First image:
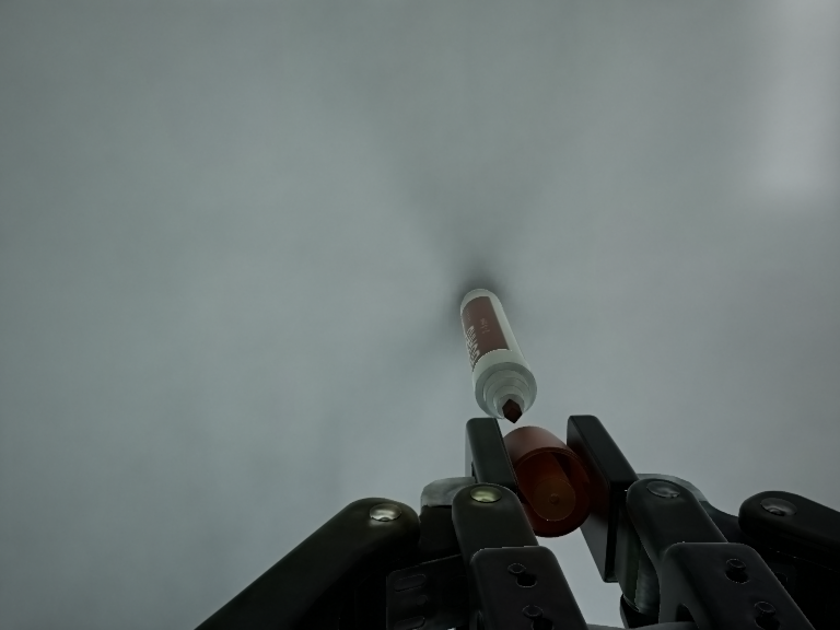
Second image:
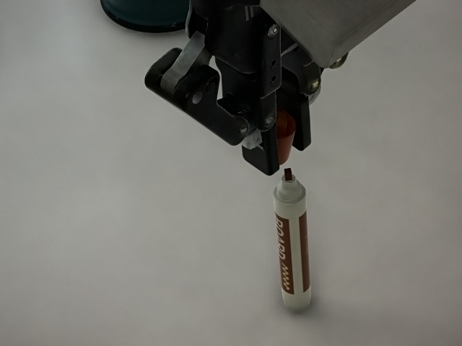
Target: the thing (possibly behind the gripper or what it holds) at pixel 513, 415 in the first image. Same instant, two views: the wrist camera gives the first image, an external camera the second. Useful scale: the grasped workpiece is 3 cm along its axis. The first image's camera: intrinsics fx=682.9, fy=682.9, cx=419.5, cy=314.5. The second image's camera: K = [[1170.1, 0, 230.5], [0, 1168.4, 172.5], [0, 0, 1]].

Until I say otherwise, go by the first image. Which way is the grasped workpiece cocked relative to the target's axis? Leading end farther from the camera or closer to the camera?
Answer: farther
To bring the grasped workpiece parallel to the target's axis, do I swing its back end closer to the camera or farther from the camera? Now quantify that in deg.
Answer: farther, 12.1°
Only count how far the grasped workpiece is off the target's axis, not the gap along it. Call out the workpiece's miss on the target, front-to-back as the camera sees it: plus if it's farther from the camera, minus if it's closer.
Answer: +8.2 mm
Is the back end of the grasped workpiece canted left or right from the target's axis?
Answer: right
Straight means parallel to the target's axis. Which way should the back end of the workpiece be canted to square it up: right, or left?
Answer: It should be canted left.
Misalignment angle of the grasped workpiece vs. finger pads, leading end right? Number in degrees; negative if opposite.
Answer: 0.8
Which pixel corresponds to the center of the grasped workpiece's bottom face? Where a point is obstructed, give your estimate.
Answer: (529, 461)
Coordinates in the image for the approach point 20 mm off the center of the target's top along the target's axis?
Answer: (524, 450)
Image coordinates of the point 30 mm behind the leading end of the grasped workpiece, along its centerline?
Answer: (554, 499)
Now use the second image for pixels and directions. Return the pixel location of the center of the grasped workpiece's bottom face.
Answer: (272, 152)
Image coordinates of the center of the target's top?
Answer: (287, 170)
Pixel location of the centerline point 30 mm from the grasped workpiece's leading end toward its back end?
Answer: (277, 118)
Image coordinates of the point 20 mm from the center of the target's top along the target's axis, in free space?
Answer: (285, 143)
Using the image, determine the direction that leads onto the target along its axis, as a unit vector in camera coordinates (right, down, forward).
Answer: [0.08, 0.69, 0.71]
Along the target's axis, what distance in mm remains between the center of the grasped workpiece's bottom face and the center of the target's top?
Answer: 10.5 mm
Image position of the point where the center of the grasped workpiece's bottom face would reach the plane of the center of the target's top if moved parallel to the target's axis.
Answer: (273, 166)
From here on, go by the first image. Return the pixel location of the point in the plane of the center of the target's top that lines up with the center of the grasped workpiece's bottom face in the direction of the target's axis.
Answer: (523, 442)
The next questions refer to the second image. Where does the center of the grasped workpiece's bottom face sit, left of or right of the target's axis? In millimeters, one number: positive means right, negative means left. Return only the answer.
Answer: -7.4
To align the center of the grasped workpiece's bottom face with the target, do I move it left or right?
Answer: right
